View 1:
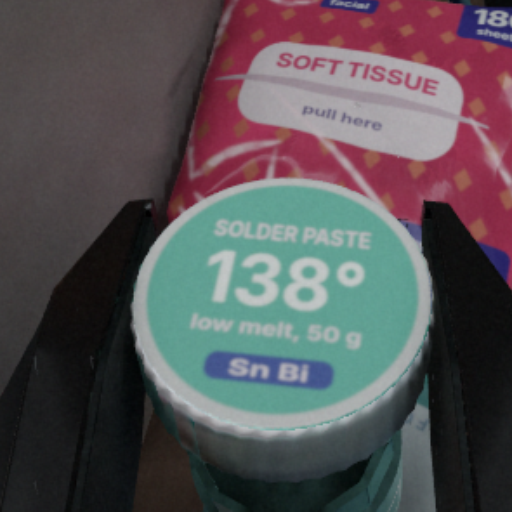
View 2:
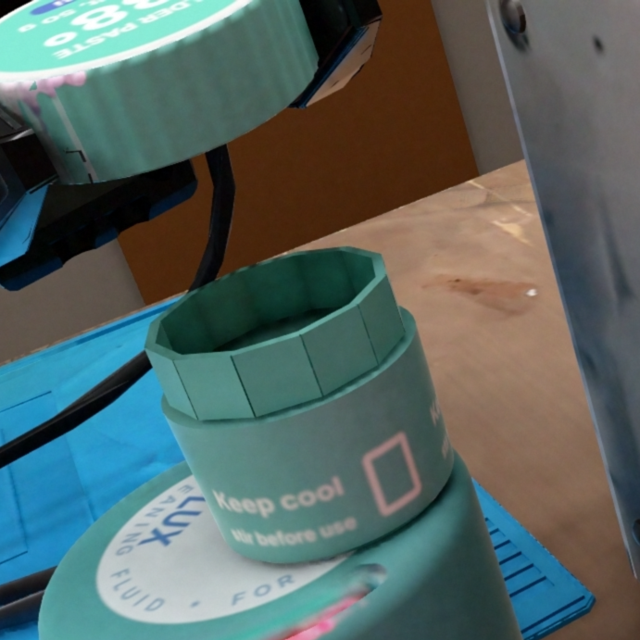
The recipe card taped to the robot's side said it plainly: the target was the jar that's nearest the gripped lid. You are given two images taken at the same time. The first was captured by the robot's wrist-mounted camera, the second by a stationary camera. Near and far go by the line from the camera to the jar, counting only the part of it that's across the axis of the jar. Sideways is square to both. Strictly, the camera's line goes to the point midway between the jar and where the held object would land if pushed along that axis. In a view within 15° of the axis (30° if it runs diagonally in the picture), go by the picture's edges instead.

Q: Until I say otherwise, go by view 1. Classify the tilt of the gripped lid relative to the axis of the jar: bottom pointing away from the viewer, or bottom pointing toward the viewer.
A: toward
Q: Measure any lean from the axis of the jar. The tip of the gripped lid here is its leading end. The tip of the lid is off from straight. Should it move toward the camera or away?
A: away
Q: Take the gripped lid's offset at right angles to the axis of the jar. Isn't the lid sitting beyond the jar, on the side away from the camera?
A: No
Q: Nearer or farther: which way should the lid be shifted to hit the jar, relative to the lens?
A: Farther
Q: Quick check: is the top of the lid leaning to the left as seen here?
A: No.
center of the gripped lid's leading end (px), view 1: (286, 342)
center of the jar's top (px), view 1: (287, 415)
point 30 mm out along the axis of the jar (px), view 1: (260, 330)
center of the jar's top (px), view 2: (266, 299)
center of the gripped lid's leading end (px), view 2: (165, 105)
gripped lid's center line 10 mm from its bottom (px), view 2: (129, 25)
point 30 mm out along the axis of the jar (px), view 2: (180, 73)
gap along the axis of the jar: 27.1 mm
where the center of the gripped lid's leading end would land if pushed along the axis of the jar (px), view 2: (244, 308)
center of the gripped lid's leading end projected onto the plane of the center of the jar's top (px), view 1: (307, 418)
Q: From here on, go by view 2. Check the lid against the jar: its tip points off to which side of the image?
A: Right
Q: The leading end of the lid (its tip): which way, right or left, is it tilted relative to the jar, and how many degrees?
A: Right, 2.1°
